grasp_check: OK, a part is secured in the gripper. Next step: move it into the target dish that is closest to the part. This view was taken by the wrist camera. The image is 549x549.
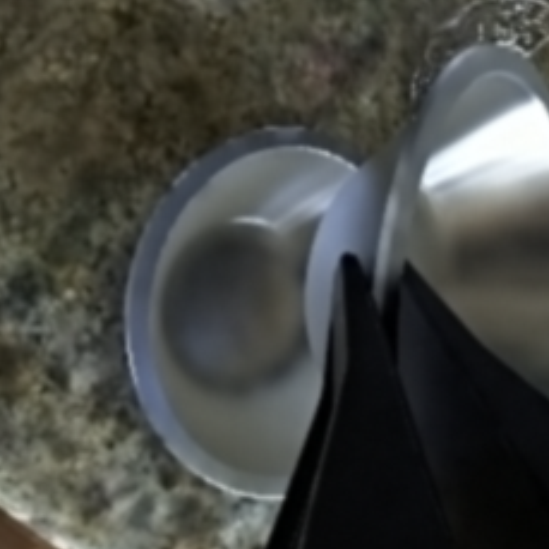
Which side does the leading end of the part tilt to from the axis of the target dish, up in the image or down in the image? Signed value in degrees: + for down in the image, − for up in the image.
-4

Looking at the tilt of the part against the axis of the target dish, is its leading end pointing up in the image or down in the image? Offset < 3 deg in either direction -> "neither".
Up

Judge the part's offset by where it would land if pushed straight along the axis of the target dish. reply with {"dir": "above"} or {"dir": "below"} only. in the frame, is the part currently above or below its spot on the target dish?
{"dir": "above"}

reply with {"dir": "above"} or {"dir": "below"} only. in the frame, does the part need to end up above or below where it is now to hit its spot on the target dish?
{"dir": "below"}

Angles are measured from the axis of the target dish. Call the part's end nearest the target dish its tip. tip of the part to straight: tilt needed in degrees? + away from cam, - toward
+11°

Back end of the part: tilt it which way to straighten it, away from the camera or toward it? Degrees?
Toward the camera, 11°
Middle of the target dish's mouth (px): [308, 315]
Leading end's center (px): [378, 283]
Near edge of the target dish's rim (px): [149, 304]
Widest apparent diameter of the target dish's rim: 334 px
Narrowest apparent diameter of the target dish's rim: 270 px
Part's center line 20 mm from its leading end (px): [431, 289]
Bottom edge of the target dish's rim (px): [296, 480]
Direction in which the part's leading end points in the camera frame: [-0.76, 0.07, 0.65]
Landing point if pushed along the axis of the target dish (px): [310, 282]
